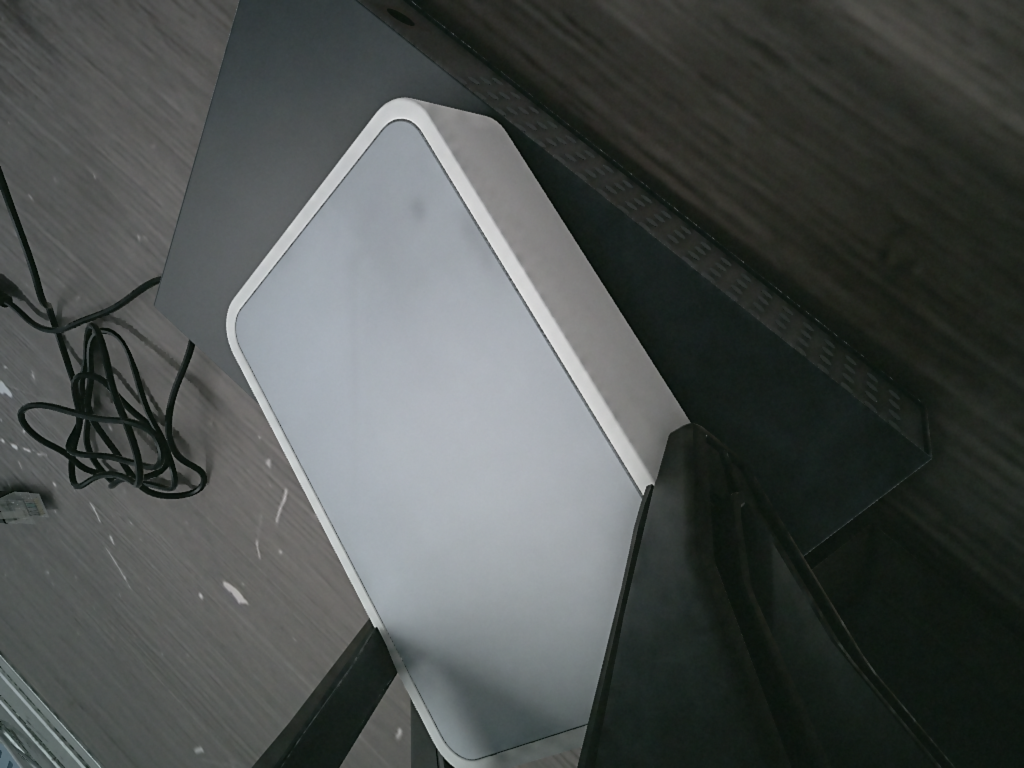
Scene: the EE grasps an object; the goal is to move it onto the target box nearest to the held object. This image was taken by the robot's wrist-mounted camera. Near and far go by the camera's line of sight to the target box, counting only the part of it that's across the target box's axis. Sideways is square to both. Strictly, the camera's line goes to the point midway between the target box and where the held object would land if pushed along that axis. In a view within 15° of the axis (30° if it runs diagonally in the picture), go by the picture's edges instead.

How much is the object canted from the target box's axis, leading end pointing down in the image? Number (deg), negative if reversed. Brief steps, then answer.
Leading end at (505, 432)
20 mm back along its center line: (439, 458)
If it were straight, that would be at (452, 478)
The difference has a component of 23.8 px up in the image
At about 5.84 px/mm, that's 23.8 / 5.84 = 4.1 mm
Its rear end leans asin(4.1 / 20) = 12° that way, so its leading end points down in the image
So: 12
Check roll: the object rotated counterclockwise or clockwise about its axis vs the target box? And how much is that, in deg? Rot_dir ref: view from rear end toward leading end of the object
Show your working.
Across its leading end, its midline runs from (381, 218) to (646, 674)
Matched to the target box, that would run from (352, 261) to (697, 646)
So it's rolled about 14° clockwise
So: Clockwise, 14 deg
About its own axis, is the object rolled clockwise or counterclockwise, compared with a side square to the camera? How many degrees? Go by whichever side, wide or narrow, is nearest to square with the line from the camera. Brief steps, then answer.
Across its leading end, its midline runs from (381, 218) to (646, 674)
Square to the camera, that would run from (410, 191) to (604, 683)
So it's rolled about 11° counterclockwise
So: Counterclockwise, 11 deg
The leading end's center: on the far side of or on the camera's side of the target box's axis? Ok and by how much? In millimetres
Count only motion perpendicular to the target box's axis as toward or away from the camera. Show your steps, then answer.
Leading end at (505, 432), target box at (443, 362)
Gap along the axis ≈ 12.2 mm
Pushed straight on, it lands at (531, 409)
Its miss has a component of 44.7 px towards the camera
Scale that way ≈ 3.8 px/mm
Offset = 44.7 / 3.8 = 11.8 mm
So: Camera's side, 11.8 mm
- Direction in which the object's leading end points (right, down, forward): [0.56, -0.17, 0.81]
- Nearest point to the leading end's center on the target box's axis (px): (412, 381)
